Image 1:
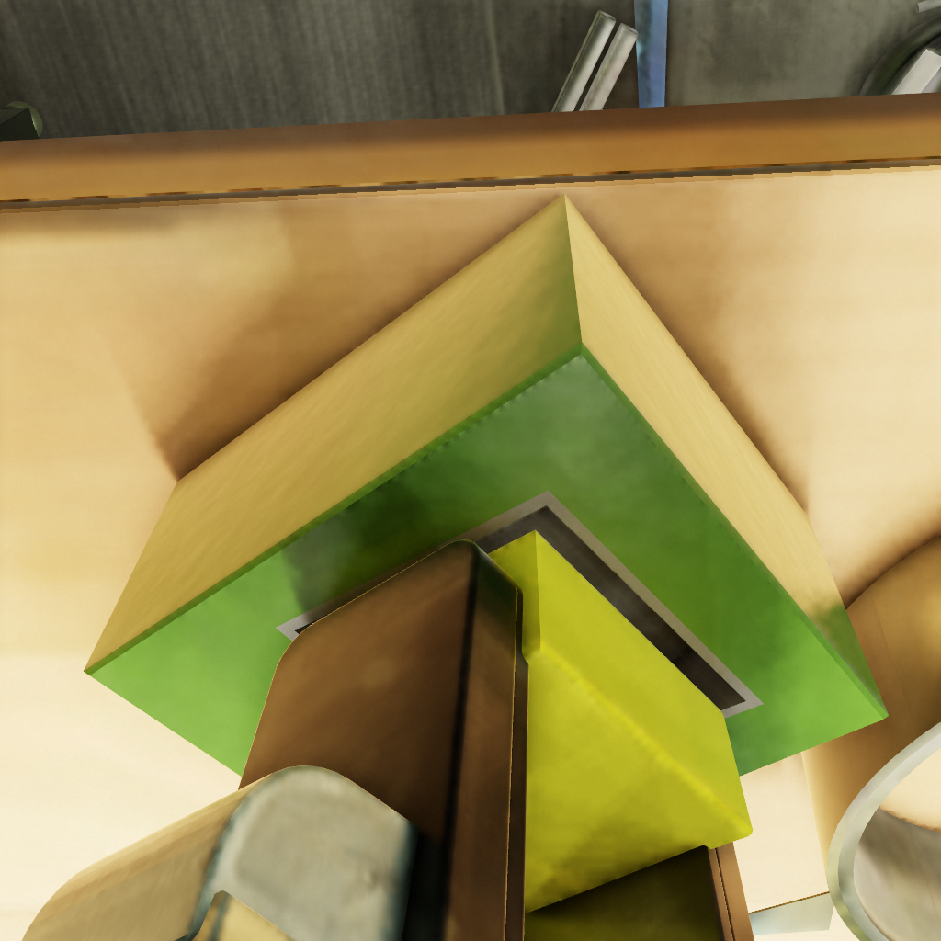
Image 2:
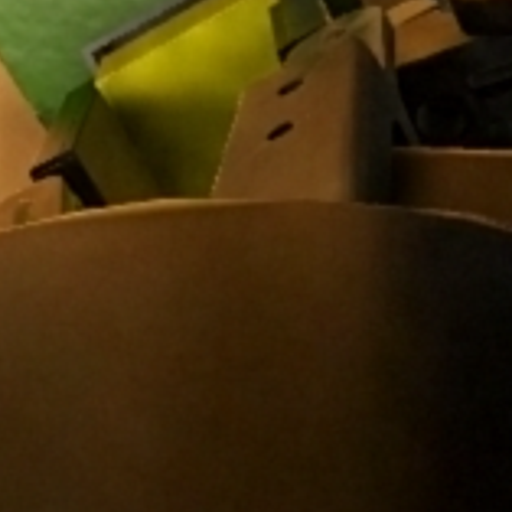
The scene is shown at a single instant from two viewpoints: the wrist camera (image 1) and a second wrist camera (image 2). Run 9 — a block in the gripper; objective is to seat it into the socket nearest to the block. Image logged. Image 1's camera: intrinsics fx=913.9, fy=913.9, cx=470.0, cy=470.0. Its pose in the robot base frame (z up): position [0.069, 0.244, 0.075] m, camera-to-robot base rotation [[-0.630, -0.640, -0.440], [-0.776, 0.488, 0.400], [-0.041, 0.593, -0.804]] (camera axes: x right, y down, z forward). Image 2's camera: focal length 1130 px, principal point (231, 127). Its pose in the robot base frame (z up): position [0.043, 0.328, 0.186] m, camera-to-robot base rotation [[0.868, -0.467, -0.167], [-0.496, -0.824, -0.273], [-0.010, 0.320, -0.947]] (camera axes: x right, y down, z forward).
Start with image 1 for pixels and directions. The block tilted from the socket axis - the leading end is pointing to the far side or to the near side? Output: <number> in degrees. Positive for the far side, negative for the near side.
2

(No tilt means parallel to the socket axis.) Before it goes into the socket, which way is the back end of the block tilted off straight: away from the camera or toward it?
The back end is tilted 2° toward the camera.

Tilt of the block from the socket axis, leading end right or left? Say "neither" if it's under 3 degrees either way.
neither
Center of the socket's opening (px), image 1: (524, 666)
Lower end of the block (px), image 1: (518, 675)
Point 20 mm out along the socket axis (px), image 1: (526, 857)
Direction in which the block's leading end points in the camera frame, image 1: [0.03, -0.56, 0.83]
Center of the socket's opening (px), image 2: (220, 86)
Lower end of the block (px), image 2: (221, 84)
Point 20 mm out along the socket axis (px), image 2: (217, 126)
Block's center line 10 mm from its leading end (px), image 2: (222, 104)
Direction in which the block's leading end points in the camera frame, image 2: [-0.02, -0.34, 0.94]
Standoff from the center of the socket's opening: 1.2 mm
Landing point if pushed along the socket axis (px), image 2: (221, 82)
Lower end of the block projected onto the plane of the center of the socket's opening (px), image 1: (518, 665)

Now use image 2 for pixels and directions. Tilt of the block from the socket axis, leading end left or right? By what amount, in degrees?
2 degrees left

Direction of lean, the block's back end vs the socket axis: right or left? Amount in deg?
2 degrees right
